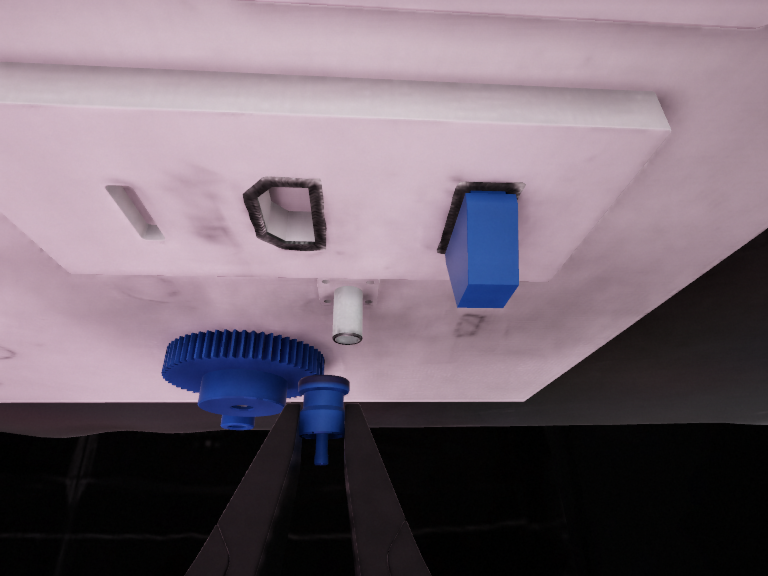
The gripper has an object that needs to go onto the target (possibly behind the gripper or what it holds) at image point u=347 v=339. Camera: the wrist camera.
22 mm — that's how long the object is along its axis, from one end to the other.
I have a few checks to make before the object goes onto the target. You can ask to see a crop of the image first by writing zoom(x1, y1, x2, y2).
zoom(240, 260, 470, 490)
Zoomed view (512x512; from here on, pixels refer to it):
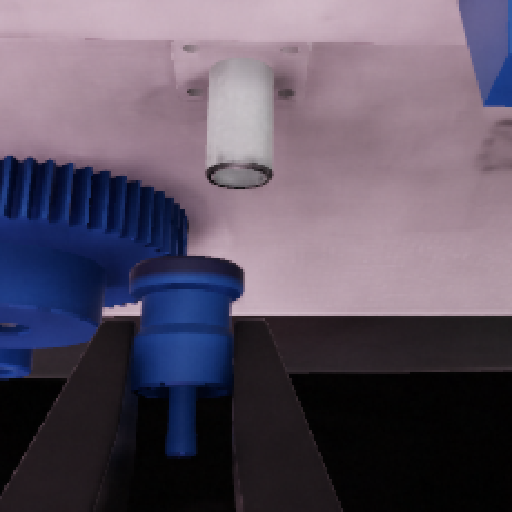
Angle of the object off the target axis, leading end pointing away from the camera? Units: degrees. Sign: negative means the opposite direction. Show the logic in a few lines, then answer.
If it were straight, the object would be seen about 74° from end-on
It's seen about 76° from end-on
Its tail end leans 76 - 74 = 2° away from the camera, so its leading end points towards the camera
Answer: -2
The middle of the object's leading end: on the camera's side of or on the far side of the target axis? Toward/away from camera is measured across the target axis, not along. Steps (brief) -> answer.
Leading end at (187, 269), target at (239, 178)
Gap along the axis ≈ 9.2 mm
Pushed straight on, it lands at (190, 200)
Its miss has a component of 23.3 px away from the camera
Scale that way ≈ 2.76 px/mm
Offset = 23.3 / 2.76 = 8.4 mm
Answer: far side
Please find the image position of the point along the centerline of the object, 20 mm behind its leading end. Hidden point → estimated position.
(181, 436)
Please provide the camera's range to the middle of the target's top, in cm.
12.5 cm
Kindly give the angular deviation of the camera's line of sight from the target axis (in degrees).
69°
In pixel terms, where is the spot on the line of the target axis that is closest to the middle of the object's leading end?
(237, 249)
